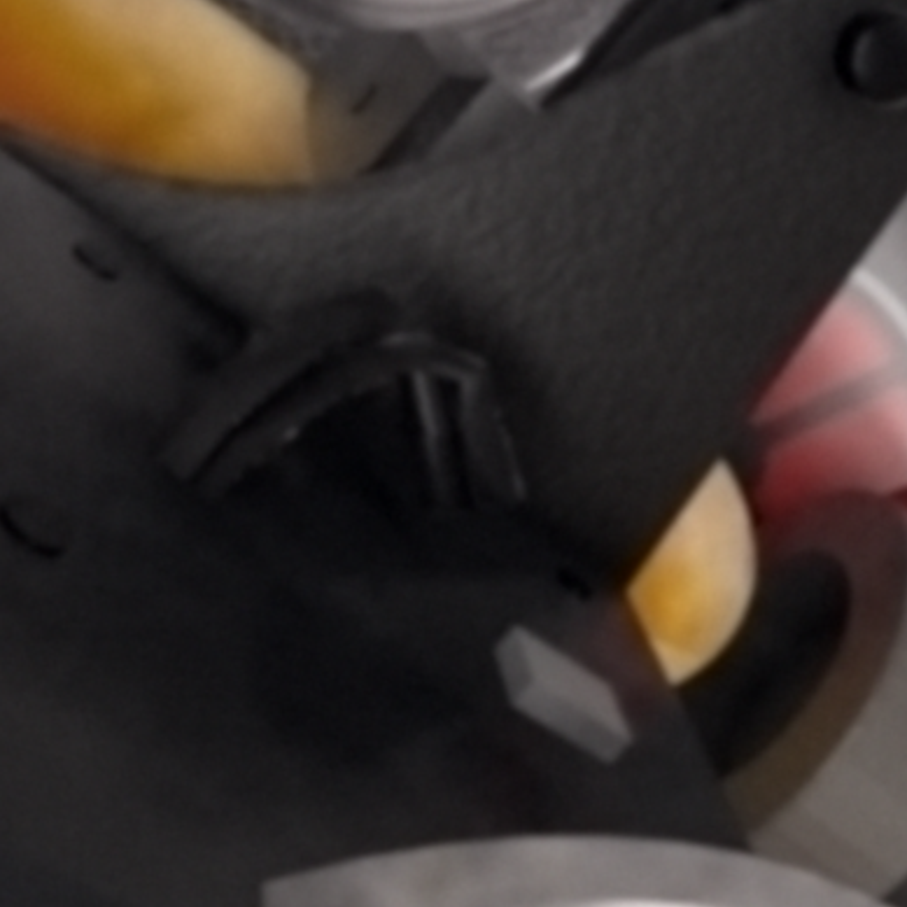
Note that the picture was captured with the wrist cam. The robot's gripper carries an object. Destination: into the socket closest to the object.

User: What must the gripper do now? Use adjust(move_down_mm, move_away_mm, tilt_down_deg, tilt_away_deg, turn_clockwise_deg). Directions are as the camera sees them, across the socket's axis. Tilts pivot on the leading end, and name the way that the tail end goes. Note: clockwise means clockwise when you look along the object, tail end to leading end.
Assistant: adjust(0.4, 0.2, 0, 1, 0)
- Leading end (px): (712, 629)
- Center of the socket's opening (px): (751, 662)
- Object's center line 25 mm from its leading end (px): (534, 493)
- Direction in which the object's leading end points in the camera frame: [0.74, 0.61, 0.28]
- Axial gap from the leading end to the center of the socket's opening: 0.006 m
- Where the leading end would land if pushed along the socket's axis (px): (753, 660)
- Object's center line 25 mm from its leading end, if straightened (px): (533, 492)
